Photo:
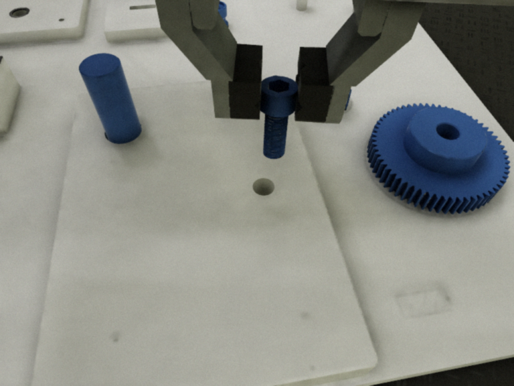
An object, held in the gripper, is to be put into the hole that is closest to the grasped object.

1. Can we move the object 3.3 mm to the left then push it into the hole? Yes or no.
No. Tilt the object's back end 6 degrees nearer to the camera, pivoting on its leading end. Then make that move, and push it straight in.

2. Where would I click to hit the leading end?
[273, 152]

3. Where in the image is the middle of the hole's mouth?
[263, 186]

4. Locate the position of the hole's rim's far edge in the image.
[264, 178]

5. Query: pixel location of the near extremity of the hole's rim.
[263, 195]

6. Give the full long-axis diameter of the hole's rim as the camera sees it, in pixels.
22

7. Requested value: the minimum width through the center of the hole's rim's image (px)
17

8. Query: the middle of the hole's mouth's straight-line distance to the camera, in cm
15.9 cm

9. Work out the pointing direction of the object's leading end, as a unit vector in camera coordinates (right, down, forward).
[-0.03, 0.68, 0.73]

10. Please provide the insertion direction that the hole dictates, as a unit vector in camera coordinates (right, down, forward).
[-0.01, 0.60, 0.80]

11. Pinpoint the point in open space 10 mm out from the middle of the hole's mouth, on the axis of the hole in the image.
[264, 171]

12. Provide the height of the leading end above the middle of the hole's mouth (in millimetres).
21.0

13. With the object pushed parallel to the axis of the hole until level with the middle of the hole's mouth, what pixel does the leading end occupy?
[271, 186]

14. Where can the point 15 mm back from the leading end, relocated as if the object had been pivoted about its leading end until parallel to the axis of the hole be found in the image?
[275, 122]
